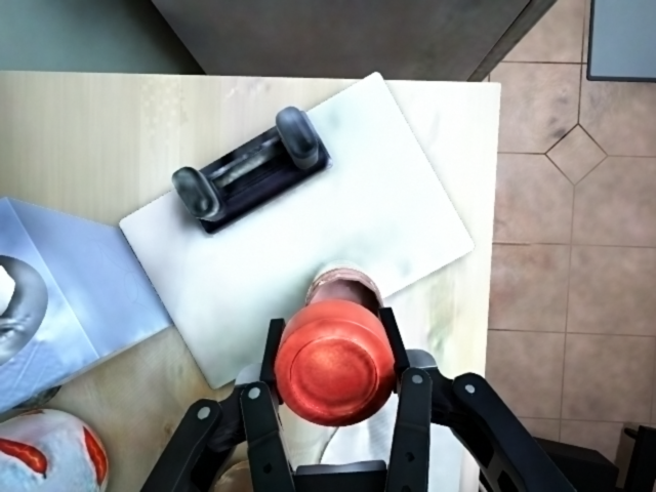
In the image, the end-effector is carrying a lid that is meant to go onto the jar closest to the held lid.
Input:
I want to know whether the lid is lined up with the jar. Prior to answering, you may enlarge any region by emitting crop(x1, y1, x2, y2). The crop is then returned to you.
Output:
crop(230, 250, 460, 480)
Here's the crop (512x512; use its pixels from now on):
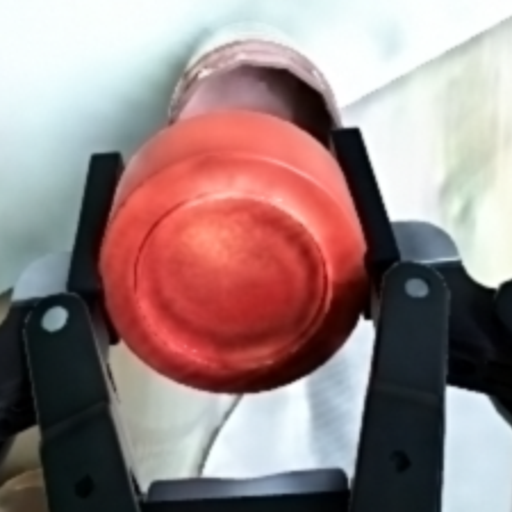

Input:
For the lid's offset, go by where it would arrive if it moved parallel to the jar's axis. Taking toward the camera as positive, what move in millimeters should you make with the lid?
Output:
9.2 mm

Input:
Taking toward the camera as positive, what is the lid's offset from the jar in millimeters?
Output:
-9.2 mm

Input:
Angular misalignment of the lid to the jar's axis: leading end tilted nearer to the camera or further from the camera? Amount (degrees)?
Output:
nearer, 10°

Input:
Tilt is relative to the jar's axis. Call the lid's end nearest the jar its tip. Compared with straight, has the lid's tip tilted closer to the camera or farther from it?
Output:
Closer to the camera.
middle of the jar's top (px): (256, 148)
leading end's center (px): (233, 225)
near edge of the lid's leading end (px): (225, 109)
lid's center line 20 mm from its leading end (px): (233, 281)
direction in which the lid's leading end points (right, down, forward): [0.02, -0.19, 0.98]
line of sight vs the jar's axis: 15°
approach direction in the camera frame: [0.02, -0.03, 1.00]
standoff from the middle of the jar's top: 29.0 mm
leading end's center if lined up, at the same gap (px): (261, 183)
